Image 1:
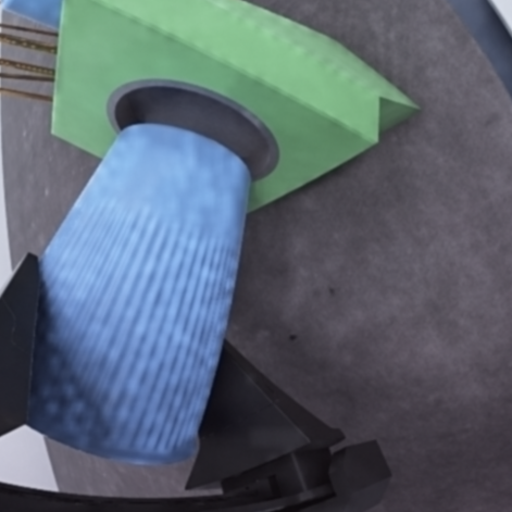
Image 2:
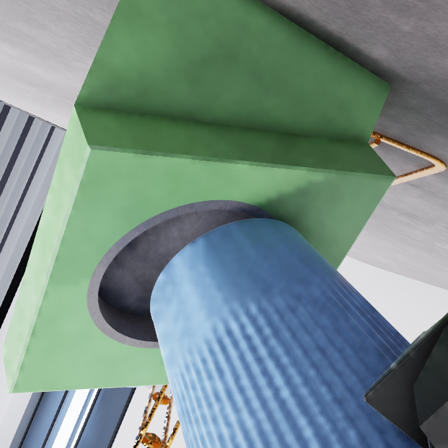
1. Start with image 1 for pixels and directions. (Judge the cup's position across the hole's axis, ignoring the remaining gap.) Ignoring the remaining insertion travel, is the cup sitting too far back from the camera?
Yes.
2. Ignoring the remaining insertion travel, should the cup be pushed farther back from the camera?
No.
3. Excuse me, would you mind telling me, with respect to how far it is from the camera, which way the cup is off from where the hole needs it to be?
Too far from the camera
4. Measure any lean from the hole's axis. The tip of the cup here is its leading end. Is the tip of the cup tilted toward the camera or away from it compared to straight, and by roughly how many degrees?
Toward the camera, 3.2°
